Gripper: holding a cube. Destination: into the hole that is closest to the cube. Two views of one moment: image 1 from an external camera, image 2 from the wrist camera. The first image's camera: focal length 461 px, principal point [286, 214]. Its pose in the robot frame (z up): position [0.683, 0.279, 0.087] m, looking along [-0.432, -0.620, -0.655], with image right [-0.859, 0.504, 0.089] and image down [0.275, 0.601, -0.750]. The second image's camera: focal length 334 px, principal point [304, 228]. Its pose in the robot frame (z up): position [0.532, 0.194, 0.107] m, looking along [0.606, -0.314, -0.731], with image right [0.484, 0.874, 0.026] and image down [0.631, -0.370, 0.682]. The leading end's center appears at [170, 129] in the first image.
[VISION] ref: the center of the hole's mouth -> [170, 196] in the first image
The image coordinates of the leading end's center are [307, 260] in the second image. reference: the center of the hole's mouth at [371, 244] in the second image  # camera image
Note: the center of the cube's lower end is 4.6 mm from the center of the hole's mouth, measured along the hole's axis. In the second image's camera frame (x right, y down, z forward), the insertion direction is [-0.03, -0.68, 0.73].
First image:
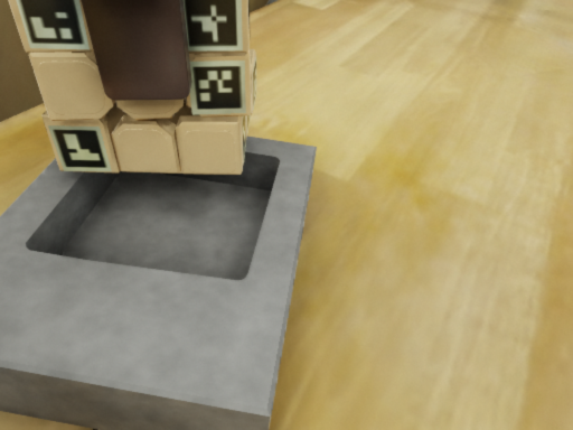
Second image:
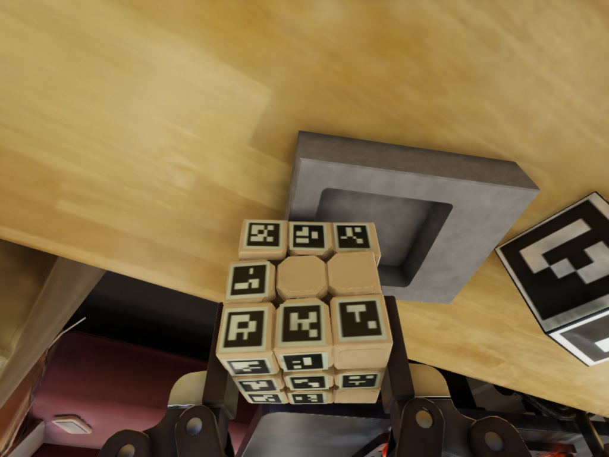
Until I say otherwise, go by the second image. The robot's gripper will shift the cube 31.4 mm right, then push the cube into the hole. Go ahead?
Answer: Not yet. Swing the cube's back end 3.6° toward the camera, pivoting on its leading end. Turn it 6.6° clockwise, as seen from its back end. Then make that move, and slide it straight in.
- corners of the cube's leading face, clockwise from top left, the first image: [115, 90], [256, 95], [241, 180], [57, 174]
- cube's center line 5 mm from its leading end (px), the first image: [168, 117]
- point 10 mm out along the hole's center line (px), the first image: [168, 169]
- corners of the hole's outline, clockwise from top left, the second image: [322, 187], [459, 204], [407, 287], [299, 278]
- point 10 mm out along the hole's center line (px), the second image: [375, 260]
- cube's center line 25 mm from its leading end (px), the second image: [308, 306]
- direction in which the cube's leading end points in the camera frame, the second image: [-0.02, -0.73, 0.69]
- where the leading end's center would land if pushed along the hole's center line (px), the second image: [307, 253]
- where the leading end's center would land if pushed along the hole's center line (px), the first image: [171, 141]
